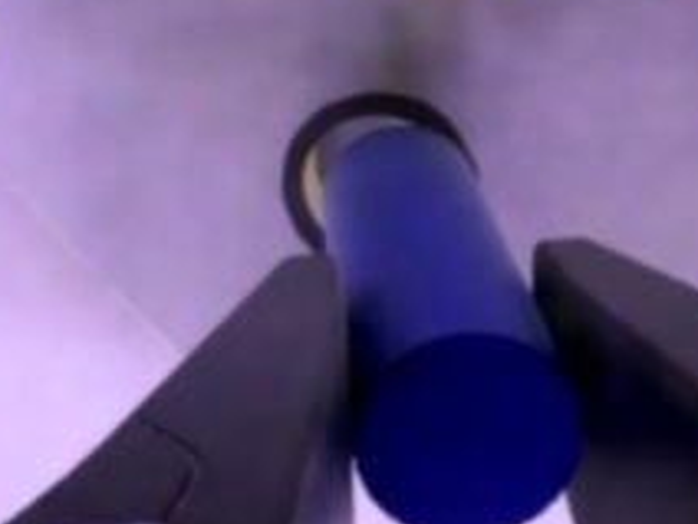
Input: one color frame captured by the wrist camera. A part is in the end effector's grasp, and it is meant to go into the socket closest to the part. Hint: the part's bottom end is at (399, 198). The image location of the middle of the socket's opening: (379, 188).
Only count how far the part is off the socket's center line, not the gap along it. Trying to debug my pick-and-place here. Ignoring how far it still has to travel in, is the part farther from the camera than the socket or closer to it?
Closer
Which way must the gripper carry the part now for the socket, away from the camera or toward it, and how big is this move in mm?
Away from the camera, 4 mm.
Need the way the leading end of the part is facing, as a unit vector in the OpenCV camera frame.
[-0.05, -0.31, 0.95]
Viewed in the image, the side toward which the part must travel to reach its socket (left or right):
Left
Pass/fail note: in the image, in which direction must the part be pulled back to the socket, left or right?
Left
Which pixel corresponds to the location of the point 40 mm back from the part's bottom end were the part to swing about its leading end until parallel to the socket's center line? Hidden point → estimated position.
(336, 407)
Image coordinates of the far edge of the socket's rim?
(357, 255)
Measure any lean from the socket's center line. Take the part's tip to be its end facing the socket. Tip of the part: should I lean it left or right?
Right.
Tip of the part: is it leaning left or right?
Left.
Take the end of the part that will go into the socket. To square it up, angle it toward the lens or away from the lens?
Toward the lens
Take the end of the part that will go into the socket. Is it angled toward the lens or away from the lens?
Away from the lens
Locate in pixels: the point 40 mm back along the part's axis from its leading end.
(450, 377)
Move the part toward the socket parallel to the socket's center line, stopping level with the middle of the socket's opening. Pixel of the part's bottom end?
(410, 162)
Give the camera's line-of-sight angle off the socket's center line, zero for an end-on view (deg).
24°
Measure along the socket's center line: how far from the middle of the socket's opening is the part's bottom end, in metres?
0.010 m
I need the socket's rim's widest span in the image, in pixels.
156 px
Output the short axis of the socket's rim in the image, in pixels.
142 px
